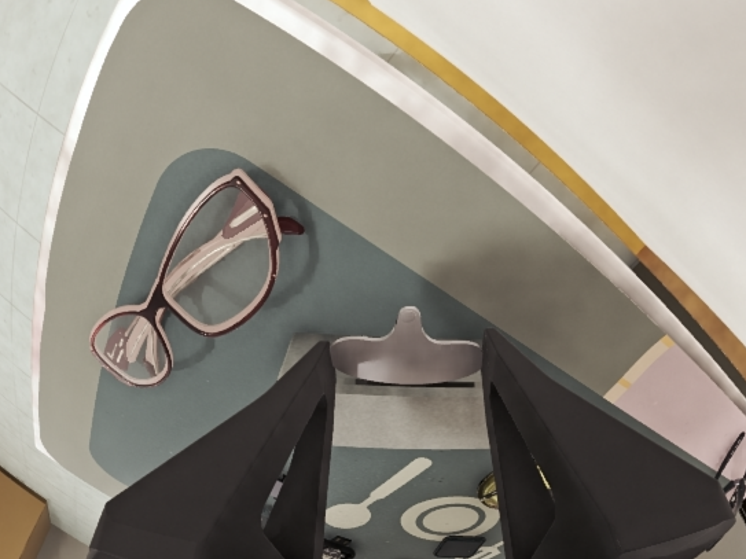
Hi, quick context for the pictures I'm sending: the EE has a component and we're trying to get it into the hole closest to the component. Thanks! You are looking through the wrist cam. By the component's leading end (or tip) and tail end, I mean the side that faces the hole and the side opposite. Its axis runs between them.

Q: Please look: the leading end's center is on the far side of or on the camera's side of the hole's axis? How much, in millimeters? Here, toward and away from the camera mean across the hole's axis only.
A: 25 mm to the camera's side

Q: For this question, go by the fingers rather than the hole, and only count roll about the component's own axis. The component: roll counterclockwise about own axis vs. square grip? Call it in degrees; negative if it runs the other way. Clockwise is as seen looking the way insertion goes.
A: 1

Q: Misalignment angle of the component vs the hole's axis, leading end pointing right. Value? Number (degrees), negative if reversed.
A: -1

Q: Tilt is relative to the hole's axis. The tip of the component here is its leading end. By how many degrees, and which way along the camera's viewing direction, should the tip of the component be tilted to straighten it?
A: 3° toward the camera

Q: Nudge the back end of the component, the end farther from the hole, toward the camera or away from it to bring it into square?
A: Away from it

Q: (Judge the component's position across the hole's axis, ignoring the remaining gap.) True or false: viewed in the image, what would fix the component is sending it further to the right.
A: True

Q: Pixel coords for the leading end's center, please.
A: [404, 382]

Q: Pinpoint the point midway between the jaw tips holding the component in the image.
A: [406, 351]

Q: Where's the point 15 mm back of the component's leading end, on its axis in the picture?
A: [407, 344]

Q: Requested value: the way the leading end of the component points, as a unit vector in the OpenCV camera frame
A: [-0.09, 0.84, 0.53]

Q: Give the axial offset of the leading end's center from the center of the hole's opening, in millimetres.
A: 24

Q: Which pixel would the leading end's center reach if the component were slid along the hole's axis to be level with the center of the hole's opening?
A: [401, 435]
